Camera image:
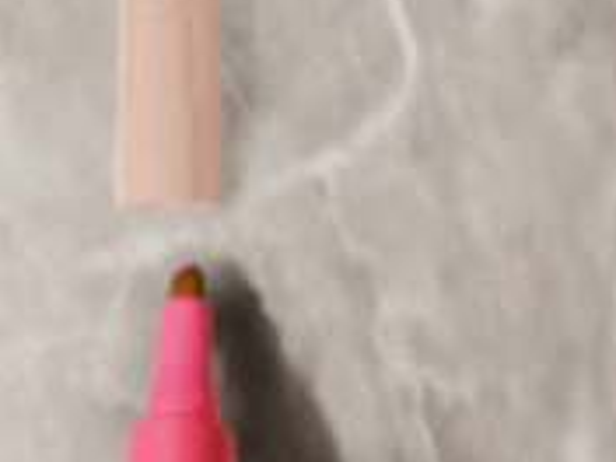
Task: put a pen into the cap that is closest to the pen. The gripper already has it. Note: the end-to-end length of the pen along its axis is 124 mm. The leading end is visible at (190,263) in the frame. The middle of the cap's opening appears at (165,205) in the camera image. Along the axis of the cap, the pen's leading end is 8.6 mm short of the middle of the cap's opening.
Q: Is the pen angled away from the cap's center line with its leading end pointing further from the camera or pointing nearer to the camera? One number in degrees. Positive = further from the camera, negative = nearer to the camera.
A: 28
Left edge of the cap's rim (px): (129,205)
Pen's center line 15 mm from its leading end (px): (187,356)
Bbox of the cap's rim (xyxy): [130, 204, 201, 207]
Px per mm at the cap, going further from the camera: 0.3
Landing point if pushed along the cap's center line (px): (190,206)
